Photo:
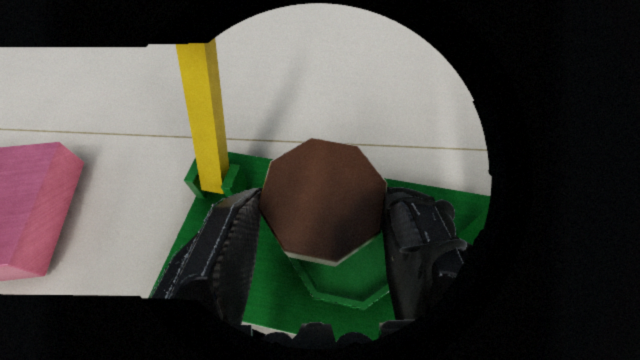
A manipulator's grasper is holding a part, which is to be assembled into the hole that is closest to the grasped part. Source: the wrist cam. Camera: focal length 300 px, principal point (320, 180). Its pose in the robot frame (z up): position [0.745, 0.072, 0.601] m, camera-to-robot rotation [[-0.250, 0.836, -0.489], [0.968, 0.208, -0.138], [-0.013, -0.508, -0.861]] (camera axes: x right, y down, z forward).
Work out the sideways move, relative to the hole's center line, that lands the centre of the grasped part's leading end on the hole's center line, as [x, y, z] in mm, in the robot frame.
[3.4, 13.3, 0.0]
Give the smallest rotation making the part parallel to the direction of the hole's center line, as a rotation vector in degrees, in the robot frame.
[3, -10, 0]
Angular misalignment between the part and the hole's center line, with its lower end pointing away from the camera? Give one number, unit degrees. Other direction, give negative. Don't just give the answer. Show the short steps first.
If it were straight, the part would be seen about 25° from end-on
It's seen about 15° from end-on
Its back end leans 25 - 15 = 10° towards the camera, so its lower end points away from the camera
Final answer: 10
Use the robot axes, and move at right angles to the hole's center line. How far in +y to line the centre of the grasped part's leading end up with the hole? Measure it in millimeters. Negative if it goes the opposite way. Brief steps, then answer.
Move right ≈ 12.7 mm, along [-0.14, 0.99, 0.00]
Move away from the camera ≈ -5.2 mm, along [-0.99, -0.14, 0.00]
y: 12.7 × 0.99 + -5.2 × -0.14 = 13.3 mm
Final answer: 13.3
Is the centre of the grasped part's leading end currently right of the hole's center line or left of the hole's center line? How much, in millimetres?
12.7 mm left
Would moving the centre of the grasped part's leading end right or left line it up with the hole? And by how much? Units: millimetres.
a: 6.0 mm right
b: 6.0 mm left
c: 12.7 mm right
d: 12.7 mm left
c
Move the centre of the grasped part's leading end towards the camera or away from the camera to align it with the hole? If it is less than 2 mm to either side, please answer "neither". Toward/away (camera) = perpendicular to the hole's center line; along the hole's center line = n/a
Towards
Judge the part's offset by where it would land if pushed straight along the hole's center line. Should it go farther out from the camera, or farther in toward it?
Farther in toward the camera, 5.2 mm.
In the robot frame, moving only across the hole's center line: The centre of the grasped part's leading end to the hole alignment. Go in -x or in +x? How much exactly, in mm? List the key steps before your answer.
Move right ≈ 12.7 mm, along [-0.14, 0.99, 0.00]
Move away from the camera ≈ -5.2 mm, along [-0.99, -0.14, 0.00]
x: 12.7 × -0.14 + -5.2 × -0.99 = 3.4 mm
Final answer: 3.4 mm +x
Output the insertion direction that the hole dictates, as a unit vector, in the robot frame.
[0.00, 0.00, -1.00]
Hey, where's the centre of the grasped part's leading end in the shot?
(323, 207)
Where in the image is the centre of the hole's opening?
(348, 243)
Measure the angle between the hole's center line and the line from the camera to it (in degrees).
19
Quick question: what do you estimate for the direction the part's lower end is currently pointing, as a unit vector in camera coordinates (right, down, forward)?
[0.01, 0.35, 0.94]
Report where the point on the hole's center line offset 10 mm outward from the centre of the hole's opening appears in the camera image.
(350, 236)
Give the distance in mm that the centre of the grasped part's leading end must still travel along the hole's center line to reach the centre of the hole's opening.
25.4 mm
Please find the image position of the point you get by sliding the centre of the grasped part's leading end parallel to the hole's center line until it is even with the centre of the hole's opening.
(323, 230)
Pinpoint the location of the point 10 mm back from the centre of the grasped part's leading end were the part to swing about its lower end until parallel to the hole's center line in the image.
(322, 196)
